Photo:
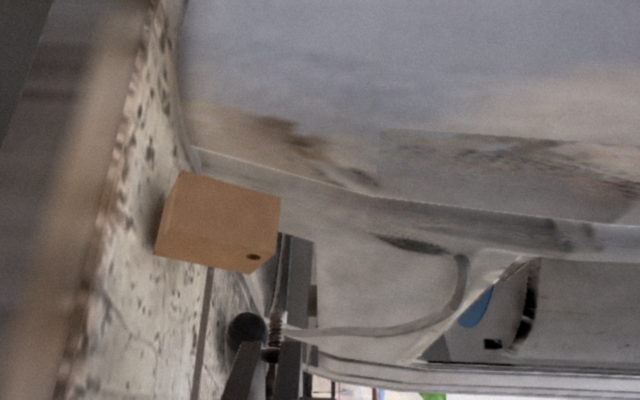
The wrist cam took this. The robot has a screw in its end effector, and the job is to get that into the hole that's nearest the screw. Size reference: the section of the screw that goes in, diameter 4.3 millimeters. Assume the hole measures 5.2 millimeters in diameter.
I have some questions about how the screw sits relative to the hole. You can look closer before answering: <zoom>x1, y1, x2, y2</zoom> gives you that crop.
<zoom>160, 210, 350, 400</zoom>
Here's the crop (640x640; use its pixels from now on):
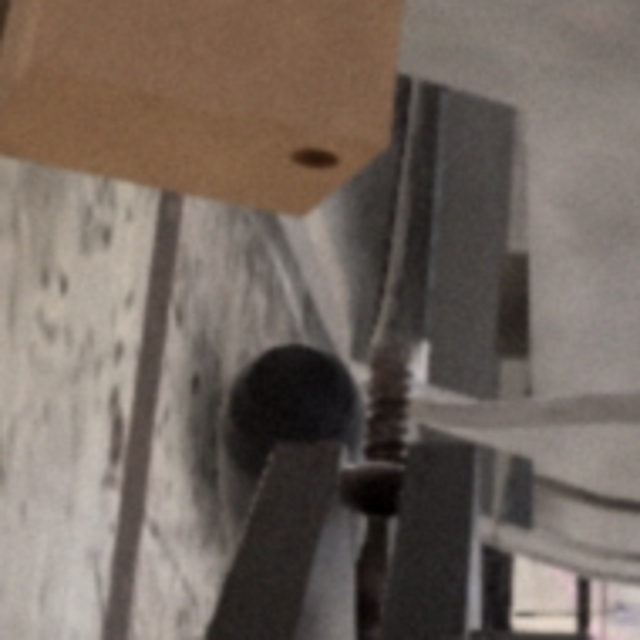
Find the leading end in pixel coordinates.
(393, 338)
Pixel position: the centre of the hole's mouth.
(314, 158)
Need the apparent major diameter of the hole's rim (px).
50
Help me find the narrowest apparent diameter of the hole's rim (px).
18
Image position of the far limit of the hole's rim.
(314, 167)
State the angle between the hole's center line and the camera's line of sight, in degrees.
68.6
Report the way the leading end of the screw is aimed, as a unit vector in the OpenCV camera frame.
[0.02, -0.80, 0.60]
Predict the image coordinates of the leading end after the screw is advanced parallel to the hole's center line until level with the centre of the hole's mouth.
(408, 160)
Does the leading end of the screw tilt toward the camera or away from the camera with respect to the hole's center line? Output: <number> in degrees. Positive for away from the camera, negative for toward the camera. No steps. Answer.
7.9
